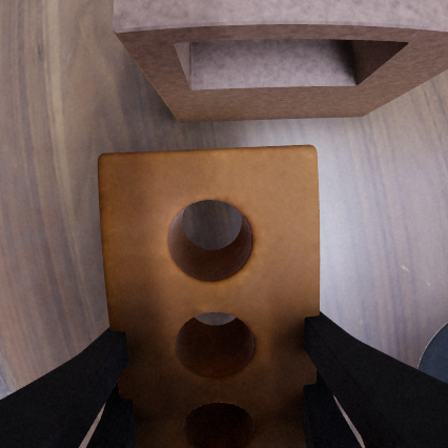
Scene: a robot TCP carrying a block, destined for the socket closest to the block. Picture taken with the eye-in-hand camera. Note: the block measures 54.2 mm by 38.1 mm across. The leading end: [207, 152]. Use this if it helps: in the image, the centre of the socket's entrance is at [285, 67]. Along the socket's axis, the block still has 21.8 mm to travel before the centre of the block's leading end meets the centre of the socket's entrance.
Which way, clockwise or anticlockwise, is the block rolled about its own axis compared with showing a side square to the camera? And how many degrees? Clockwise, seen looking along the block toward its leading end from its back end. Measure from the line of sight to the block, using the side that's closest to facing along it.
1° anticlockwise
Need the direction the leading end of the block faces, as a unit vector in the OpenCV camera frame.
[-0.04, -1.00, 0.07]
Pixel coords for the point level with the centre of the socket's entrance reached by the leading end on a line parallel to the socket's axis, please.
[205, 79]
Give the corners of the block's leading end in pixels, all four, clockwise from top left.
[96, 153], [317, 143], [287, 152], [131, 158]
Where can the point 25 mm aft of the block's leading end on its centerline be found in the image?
[211, 238]
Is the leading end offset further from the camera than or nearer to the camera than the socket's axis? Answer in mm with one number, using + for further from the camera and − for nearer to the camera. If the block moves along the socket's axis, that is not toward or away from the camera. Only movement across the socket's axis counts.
7.8
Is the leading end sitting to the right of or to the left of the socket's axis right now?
left
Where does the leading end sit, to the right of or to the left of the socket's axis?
left
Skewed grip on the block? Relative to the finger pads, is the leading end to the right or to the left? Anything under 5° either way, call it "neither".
neither
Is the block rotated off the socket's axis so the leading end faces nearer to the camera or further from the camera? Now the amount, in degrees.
3° nearer
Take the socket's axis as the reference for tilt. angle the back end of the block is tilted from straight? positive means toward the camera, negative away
-3°
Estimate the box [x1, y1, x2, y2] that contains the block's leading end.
[96, 143, 317, 158]
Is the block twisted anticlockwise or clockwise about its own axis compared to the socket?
clockwise
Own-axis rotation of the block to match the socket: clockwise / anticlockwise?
anticlockwise
